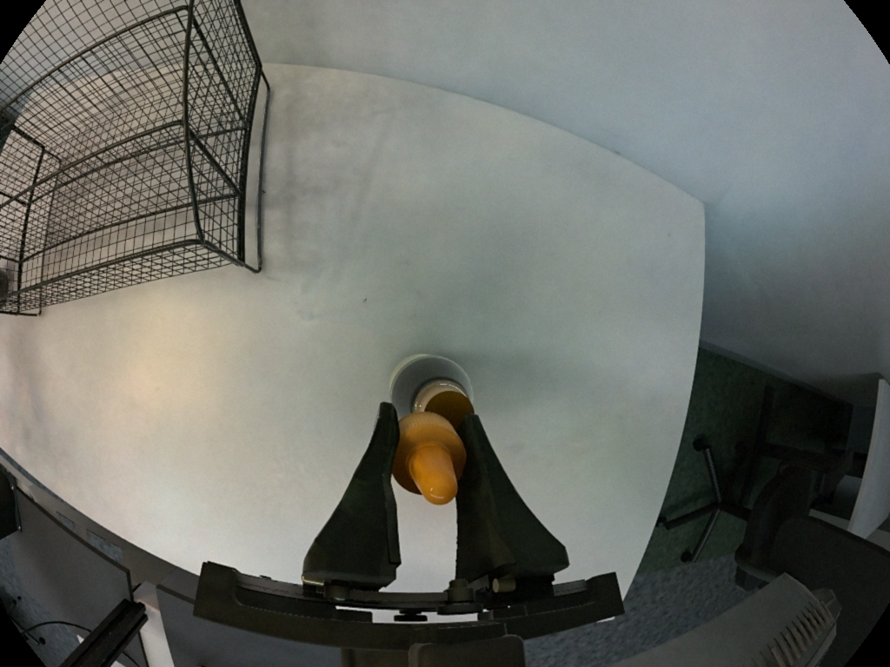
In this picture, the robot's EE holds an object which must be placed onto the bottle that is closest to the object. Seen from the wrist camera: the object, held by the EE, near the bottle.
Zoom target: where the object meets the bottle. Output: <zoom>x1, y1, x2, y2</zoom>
<zoom>330, 350, 520, 540</zoom>
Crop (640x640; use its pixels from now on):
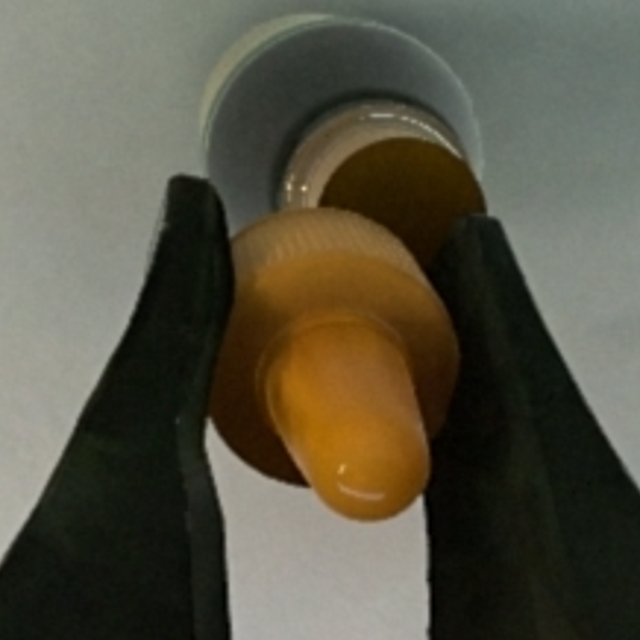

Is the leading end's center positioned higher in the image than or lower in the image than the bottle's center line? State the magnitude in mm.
Lower, 8.8 mm

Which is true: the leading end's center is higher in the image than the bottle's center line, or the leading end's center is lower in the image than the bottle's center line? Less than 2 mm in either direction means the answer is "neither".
Lower

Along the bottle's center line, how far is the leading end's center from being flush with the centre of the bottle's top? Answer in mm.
Hard to tell when looking along the axis: probably 6 to 25 mm. A look from the side would settle it.

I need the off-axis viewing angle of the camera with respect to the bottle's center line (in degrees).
15 degrees

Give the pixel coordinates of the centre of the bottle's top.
(402, 223)

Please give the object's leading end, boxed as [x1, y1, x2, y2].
[188, 205, 428, 428]

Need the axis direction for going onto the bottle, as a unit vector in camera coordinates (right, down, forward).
[-0.16, 0.04, 0.99]

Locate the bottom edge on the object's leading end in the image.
(310, 428)

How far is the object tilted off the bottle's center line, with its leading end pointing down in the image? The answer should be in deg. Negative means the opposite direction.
-5

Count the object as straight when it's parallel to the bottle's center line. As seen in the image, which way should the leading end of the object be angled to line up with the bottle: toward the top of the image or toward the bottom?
bottom

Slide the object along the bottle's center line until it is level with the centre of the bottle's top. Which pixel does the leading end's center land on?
(296, 285)

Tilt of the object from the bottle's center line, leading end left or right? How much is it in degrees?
Left, 2 degrees

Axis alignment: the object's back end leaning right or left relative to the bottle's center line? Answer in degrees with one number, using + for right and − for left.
2

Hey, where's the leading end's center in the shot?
(310, 321)
